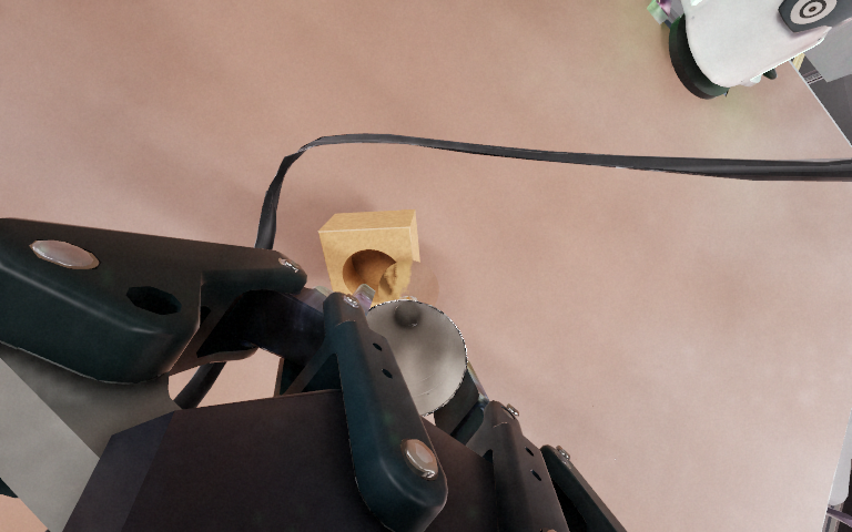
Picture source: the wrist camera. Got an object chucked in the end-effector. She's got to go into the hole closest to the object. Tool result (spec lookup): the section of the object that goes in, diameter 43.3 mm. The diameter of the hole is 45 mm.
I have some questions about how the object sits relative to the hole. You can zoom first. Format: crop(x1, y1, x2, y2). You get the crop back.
crop(230, 160, 560, 490)
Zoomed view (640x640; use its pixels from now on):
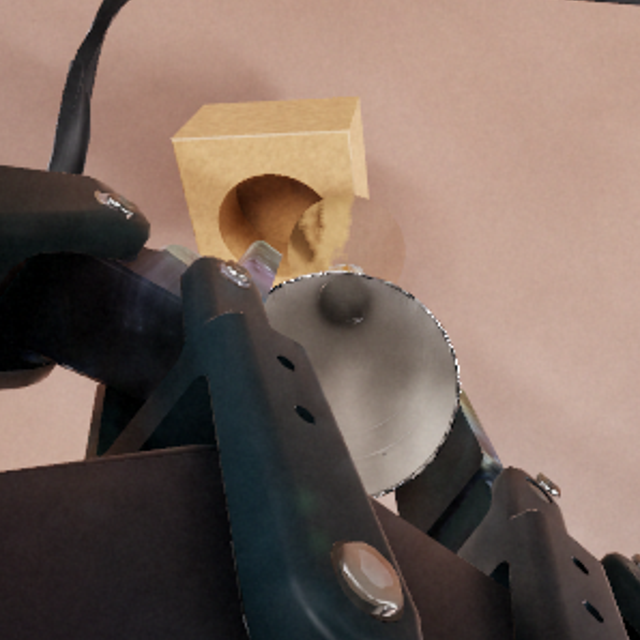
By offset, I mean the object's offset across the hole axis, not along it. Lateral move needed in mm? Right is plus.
-28 mm
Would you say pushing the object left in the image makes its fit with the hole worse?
No
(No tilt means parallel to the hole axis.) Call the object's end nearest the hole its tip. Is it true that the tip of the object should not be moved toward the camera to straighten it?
No
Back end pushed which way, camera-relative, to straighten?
Away from the camera.
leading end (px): (346, 252)
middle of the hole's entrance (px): (276, 227)
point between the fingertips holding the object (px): (334, 344)
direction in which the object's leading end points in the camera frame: [-0.04, -0.16, 0.99]
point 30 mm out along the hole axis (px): (258, 270)
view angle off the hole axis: 32.0 deg
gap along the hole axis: 9 mm
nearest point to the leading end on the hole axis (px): (271, 239)
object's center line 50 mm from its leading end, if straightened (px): (328, 339)
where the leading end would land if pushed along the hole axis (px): (349, 240)
